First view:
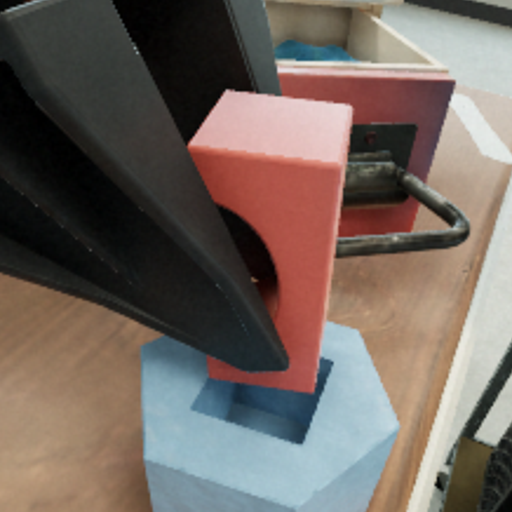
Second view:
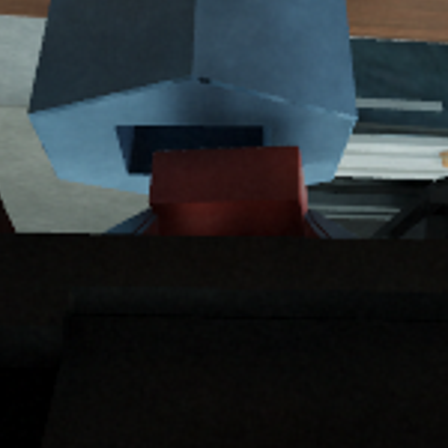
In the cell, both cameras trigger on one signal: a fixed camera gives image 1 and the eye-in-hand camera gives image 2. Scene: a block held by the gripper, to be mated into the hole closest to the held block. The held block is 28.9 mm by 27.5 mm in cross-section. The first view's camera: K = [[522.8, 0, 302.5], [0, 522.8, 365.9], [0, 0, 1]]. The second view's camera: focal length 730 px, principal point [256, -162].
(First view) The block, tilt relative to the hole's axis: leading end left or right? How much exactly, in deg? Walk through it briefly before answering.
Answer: Leading end at [270, 348]
50 mm back along its center line: [275, 174]
If it were straight, that would be at [288, 175]
The difference has a component of 12.6 px left
At about 4.88 px/mm, that's 12.6 / 4.88 = 2.6 mm
Its tail end leans asin(2.6 / 50) = 3° that way, so its leading end points right
So: 3 degrees right
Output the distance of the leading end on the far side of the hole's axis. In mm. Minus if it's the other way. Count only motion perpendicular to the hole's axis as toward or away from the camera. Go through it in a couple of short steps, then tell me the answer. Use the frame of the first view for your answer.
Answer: The first view: leading end at [270, 348], hole at [266, 383]
The second view: leading end at [234, 173], hole at [195, 152]
Let g be the gap along the axis, d the offset away from the first view's camera, and s the offset to the right in the first view
s ≈ 0.2 mm
In the first view it looks 9.7 mm out along the axis: 0.67 g + 0.75 d = 9.7
In the second view it looks 3.9 mm out along the axis: 0.95 g - 0.1 d + 0.31 s = 3.9
Solving: g = 4.9 mm, d = 8.5 mm
So: 8.5
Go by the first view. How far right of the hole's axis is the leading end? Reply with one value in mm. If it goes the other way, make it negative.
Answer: 0.2
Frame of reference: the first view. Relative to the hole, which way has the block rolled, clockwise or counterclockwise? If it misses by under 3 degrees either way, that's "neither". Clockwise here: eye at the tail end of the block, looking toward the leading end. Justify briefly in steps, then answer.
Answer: Across its leading end, its midline runs from [221, 341] to [320, 355]
Matched to the hole, that would run from [224, 336] to [318, 361]
So it's rolled about 9° counterclockwise
So: Counterclockwise
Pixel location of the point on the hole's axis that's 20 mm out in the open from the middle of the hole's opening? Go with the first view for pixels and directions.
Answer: [271, 328]
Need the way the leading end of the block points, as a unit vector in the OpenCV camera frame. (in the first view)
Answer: [-0.06, 0.69, 0.72]
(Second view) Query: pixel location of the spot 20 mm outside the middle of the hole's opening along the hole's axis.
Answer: [190, 257]
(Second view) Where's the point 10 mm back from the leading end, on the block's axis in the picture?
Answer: [233, 225]
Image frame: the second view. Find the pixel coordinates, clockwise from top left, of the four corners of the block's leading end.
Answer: [152, 149], [299, 143], [307, 194], [178, 198]
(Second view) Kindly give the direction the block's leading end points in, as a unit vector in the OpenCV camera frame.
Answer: [0.01, -0.71, 0.71]
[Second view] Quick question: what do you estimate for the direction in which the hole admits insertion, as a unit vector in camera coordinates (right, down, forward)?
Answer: [-0.01, -0.74, 0.67]
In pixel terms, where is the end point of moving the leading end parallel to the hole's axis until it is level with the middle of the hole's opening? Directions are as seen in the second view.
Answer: [234, 149]
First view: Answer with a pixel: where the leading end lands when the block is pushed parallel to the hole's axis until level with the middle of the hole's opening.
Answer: [269, 361]
